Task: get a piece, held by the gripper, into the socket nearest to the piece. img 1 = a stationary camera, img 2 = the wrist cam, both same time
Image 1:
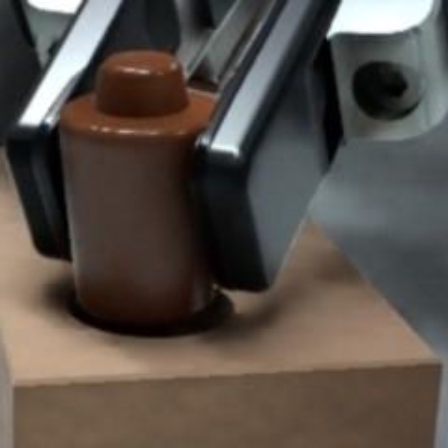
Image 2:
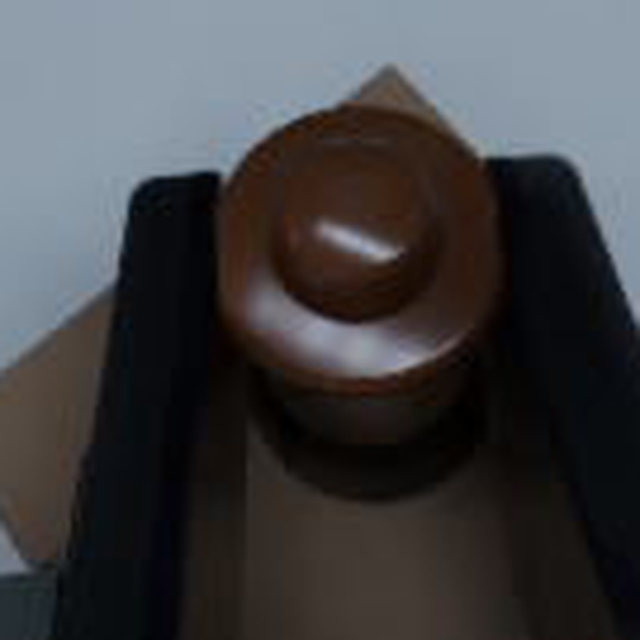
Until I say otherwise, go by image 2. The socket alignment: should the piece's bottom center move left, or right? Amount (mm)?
0 mm
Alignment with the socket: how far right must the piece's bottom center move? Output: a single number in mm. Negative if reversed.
0
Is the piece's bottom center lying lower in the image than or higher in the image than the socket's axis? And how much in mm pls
Higher, 2 mm
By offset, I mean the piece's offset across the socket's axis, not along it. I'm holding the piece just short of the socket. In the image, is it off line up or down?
up
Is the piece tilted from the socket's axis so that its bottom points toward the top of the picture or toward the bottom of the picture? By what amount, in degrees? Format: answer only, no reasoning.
Down, 3°
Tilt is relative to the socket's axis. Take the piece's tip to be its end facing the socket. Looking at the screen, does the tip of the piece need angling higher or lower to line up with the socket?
Higher
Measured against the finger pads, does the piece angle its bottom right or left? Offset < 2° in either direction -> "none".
none
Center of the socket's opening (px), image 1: (149, 304)
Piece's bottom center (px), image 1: (145, 296)
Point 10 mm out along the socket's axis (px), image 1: (152, 228)
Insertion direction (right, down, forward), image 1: [-0.02, 0.94, 0.35]
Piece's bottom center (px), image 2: (366, 339)
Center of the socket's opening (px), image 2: (372, 367)
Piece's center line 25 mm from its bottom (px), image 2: (355, 233)
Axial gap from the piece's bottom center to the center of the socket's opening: 2 mm
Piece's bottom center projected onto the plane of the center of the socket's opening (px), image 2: (368, 343)
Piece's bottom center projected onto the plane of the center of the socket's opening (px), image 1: (144, 309)
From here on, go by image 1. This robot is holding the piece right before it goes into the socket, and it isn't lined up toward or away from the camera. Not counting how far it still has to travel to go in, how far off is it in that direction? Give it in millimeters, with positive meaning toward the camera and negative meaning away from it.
+2 mm
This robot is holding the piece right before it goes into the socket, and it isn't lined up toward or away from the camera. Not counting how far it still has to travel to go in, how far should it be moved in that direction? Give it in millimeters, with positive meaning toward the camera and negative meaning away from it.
-2 mm
